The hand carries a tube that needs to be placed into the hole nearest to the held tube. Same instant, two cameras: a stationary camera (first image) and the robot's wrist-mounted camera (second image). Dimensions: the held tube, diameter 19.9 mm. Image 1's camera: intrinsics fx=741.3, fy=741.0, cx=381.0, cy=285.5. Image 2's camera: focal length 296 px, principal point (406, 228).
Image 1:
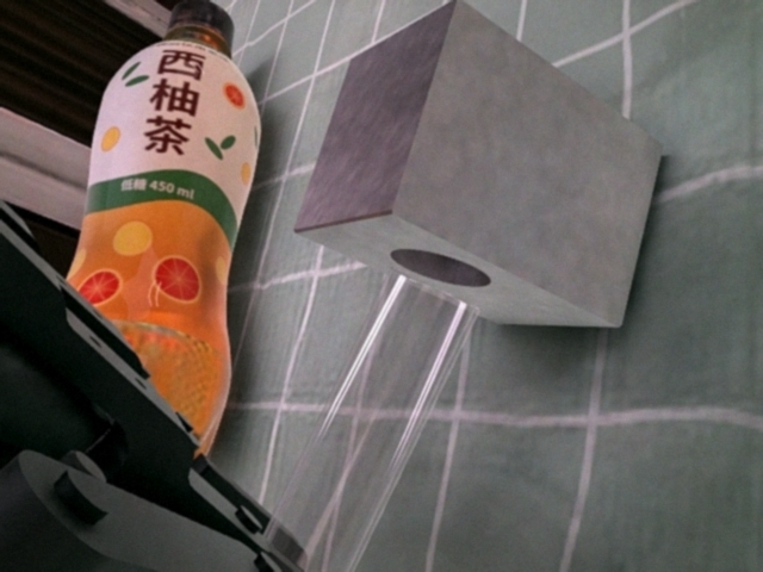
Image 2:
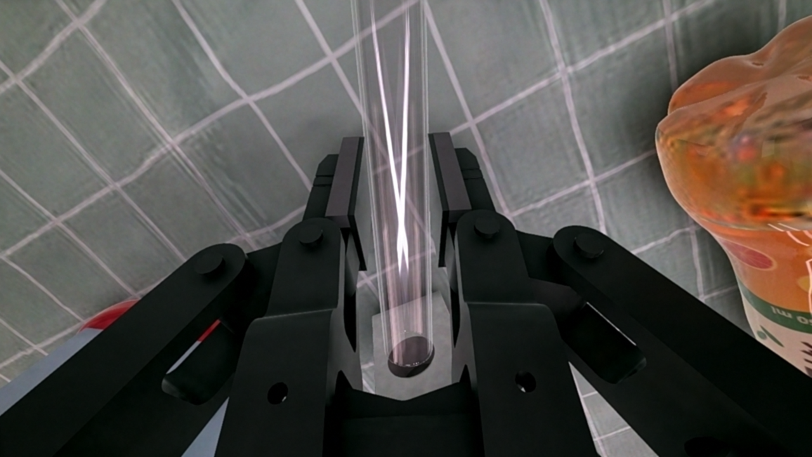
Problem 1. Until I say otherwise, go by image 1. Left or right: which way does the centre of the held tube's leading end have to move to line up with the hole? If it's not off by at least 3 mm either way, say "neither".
neither
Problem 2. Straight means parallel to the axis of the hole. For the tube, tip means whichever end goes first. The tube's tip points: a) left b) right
b
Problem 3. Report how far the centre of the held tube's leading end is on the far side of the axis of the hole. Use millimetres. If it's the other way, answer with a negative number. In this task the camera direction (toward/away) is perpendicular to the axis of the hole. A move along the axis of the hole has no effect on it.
0.5
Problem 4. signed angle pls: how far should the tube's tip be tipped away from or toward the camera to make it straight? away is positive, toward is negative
+14.2°
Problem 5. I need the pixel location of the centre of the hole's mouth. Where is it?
(440, 268)
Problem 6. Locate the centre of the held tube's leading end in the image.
(435, 287)
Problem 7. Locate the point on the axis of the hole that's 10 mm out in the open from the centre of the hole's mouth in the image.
(426, 315)
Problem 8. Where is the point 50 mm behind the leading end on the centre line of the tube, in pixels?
(329, 508)
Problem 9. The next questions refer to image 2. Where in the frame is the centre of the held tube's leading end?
(408, 348)
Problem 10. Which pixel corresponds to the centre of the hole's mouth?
(410, 355)
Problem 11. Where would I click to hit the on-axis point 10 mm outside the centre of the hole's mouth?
(402, 338)
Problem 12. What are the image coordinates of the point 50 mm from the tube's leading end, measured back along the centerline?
(402, 238)
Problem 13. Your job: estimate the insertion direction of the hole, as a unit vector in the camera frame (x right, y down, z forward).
[0.33, 0.86, 0.39]
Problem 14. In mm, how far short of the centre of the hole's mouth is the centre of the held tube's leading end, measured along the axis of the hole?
3.9 mm
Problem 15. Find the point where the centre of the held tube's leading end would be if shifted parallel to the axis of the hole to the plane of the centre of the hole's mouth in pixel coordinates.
(411, 354)
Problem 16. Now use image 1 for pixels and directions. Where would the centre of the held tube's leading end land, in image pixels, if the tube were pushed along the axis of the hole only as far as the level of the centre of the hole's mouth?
(440, 269)
